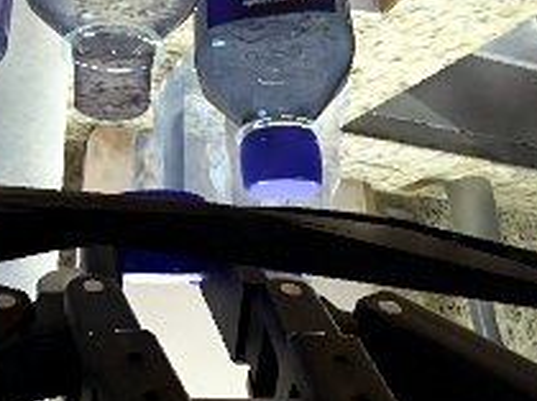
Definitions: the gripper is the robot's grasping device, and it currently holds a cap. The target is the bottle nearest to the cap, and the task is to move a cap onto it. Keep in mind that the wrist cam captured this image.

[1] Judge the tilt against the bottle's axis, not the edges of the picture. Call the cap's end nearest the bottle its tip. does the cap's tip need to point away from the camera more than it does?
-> yes
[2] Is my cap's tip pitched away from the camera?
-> No.
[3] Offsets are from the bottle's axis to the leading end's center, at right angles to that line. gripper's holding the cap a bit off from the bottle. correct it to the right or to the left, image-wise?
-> to the left
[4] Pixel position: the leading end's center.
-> [154, 200]
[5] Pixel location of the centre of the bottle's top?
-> [111, 105]
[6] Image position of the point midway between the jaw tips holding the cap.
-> [152, 248]
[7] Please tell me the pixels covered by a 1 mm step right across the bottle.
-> 3.3
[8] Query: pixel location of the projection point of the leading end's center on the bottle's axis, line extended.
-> [108, 198]
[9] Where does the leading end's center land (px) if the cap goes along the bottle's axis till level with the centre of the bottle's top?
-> [154, 108]
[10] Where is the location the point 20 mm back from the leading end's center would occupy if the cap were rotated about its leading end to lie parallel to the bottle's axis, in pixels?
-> [155, 270]
